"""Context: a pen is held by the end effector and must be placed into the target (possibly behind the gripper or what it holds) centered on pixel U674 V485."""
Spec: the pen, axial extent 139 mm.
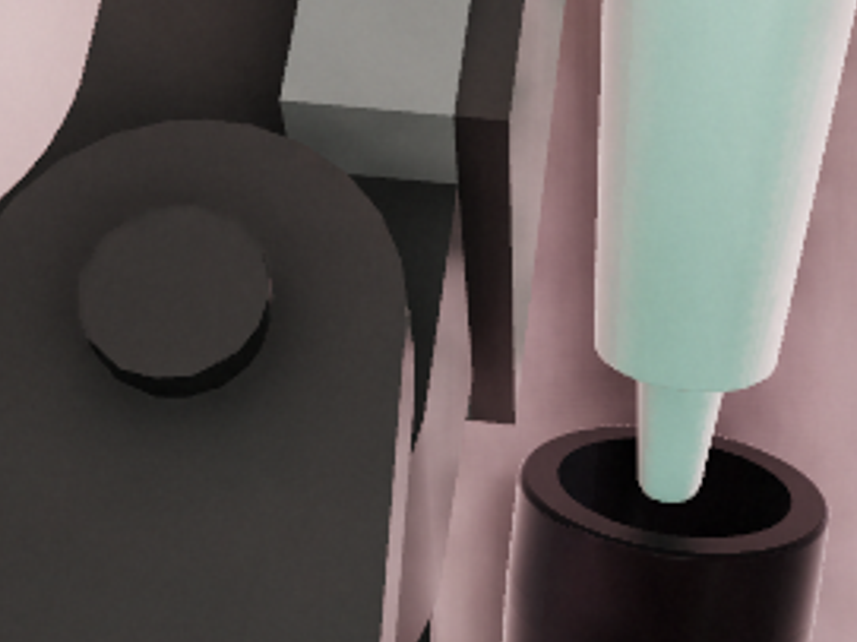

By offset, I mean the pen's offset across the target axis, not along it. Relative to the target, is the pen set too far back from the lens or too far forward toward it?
Too far forward toward the lens, 3 mm.
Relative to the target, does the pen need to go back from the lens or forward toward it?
Back from the lens, 3 mm.
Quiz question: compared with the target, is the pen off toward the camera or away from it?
Toward it
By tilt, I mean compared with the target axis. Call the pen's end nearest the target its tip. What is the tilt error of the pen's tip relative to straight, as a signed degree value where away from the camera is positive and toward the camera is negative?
+5°
